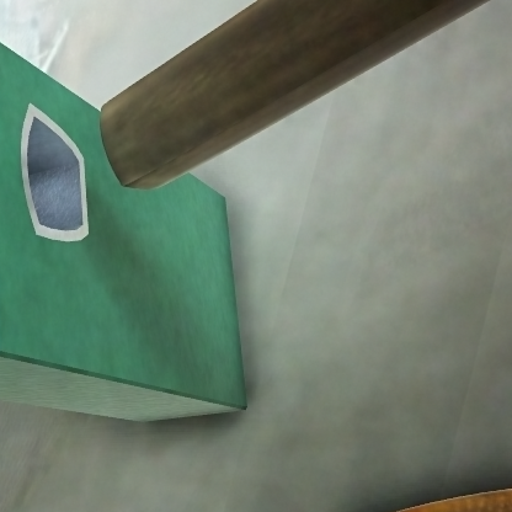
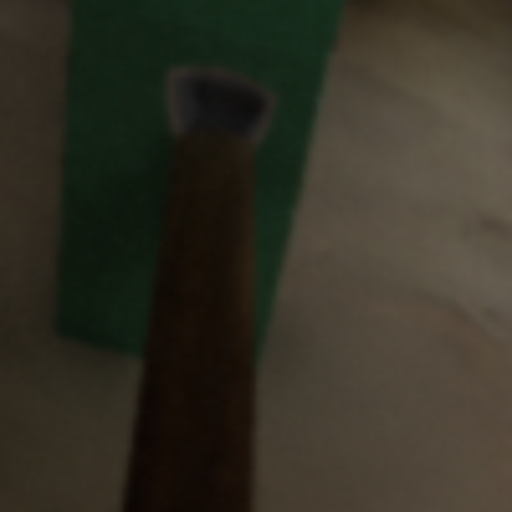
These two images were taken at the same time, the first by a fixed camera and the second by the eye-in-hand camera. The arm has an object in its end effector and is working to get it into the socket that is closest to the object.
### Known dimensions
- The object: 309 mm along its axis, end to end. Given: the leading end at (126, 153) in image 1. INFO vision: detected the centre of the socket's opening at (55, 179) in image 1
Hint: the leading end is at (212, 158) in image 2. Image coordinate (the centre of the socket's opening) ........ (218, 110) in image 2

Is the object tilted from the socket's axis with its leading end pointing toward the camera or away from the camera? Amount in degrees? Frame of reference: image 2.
away, 13°
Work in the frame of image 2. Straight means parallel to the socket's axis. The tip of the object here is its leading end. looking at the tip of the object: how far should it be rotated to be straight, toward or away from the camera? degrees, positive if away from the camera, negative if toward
-13°
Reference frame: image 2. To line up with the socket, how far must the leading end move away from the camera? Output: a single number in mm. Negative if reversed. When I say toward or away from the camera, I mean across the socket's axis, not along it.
-1.8
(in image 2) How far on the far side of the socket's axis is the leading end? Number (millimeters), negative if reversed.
1.8
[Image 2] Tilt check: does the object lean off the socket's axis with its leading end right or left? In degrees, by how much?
left, 8°
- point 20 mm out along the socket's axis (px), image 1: (168, 148)
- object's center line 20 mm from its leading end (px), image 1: (231, 90)
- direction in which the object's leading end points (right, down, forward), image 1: [-0.71, 0.39, 0.59]
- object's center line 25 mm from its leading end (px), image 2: (206, 229)
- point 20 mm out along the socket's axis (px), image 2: (192, 173)
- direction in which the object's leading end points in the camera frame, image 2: [0.09, -0.53, 0.84]
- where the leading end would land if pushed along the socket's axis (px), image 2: (227, 122)
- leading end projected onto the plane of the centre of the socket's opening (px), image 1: (61, 171)
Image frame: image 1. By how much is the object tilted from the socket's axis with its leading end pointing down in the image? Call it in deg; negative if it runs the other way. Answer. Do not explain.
14
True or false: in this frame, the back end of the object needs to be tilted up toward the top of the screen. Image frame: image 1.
False
